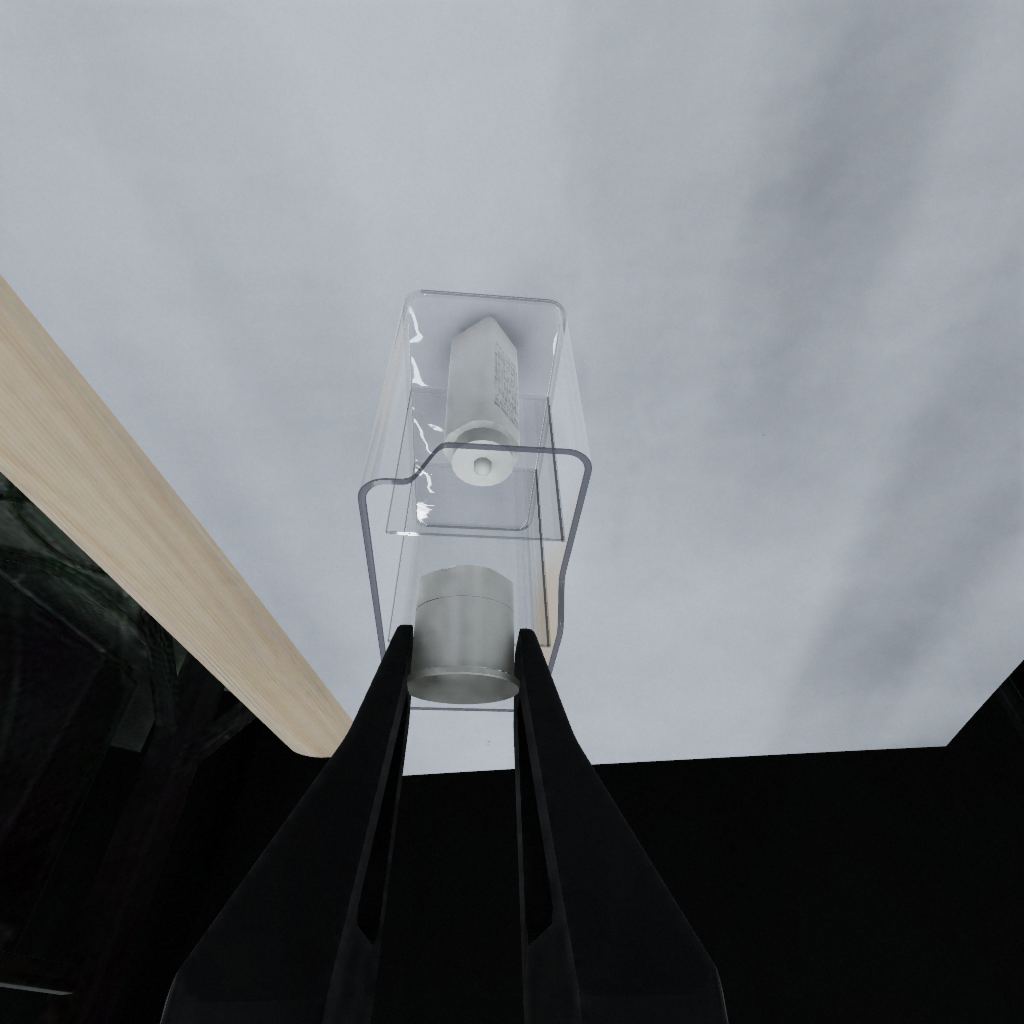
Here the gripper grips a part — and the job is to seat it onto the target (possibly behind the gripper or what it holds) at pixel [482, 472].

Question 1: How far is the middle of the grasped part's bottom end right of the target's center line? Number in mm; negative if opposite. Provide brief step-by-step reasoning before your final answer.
Leading end at (466, 586), target at (482, 472)
Gap along the axis ≈ 42.3 mm
Pushed straight on, it lands at (471, 472)
Its miss has a component of 10.6 px left
Scale that way ≈ 3.31 px/mm
Offset = 10.6 / 3.31 = 3.2 mm
Answer: -3.2
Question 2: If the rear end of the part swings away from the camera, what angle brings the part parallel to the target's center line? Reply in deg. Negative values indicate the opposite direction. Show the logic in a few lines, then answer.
Leading end at (466, 586)
20 mm back along its center line: (463, 663)
If it were straight, that would be at (462, 656)
The difference has a component of 8.7 px away from the camera
At about 2.14 px/mm, that's 8.7 / 2.14 = 4.1 mm
Its rear end leans asin(4.1 / 20) = 12° that way, so its leading end points toward the camera
Answer: -12
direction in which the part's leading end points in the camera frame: [0.00, -0.85, 0.52]
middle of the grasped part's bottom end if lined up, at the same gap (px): (478, 586)
